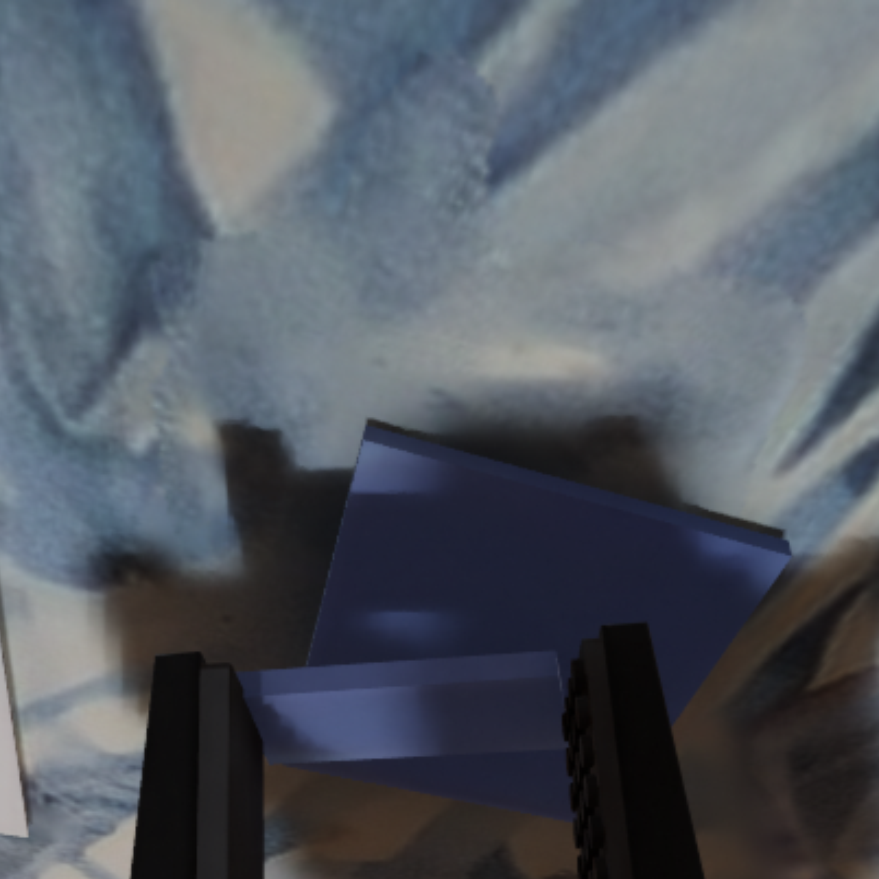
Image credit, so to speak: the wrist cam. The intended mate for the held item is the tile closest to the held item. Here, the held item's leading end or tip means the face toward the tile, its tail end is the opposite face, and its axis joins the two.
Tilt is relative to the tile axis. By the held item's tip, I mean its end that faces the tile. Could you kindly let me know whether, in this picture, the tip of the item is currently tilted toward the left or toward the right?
The tip is tilted toward the left.
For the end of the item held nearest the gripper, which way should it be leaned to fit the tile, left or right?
left
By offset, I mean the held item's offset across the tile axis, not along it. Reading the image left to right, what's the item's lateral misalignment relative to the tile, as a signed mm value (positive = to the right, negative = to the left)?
-11.9 mm
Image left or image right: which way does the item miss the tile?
Image left
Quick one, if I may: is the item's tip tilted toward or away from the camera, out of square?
Toward
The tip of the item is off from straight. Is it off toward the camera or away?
toward
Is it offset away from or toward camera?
Toward
